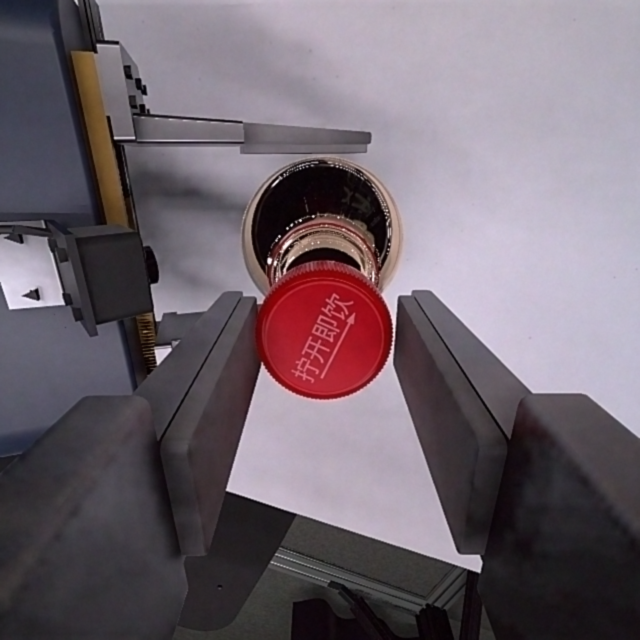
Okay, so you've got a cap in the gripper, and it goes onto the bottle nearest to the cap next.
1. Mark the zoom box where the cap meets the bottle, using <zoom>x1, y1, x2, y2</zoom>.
<zoom>220, 170, 490, 440</zoom>
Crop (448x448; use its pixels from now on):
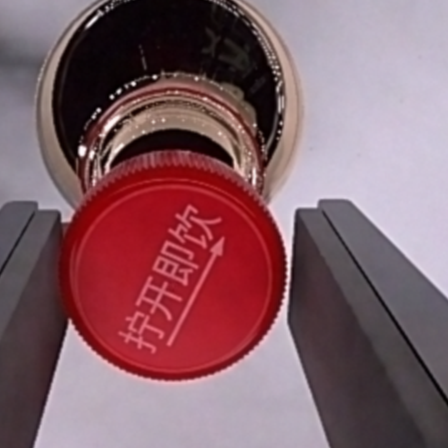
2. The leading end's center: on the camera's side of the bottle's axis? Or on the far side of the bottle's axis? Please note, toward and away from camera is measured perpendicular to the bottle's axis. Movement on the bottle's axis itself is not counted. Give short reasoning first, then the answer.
Leading end at [172, 253], bottle at [173, 201]
Gap along the axis ≈ 5.6 mm
Pushed straight on, it lands at [171, 239]
Its miss has a component of 37.5 px away from the camera
Scale that way ≈ 6.28 px/mm
Offset = 37.5 / 6.28 = 6.0 mm
=> Far side
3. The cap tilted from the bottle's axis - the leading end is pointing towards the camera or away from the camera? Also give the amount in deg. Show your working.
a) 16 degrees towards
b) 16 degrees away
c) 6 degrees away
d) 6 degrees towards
Leading end at [172, 253]
10 mm back along its center line: [172, 275]
If it were straight, that would be at [172, 283]
The difference has a component of 7.3 px towards the camera
At about 7.02 px/mm, that's 7.3 / 7.02 = 1.0 mm
Its back end leans asin(1.0 / 10) = 6° that way, so its leading end points away from the camera
=> c
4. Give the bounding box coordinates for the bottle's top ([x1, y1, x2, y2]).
[89, 117, 258, 278]
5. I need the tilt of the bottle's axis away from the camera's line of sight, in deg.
18 degrees
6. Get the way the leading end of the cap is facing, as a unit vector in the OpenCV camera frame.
[0.00, -0.28, 0.96]
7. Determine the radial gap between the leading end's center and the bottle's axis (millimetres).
6.0 mm
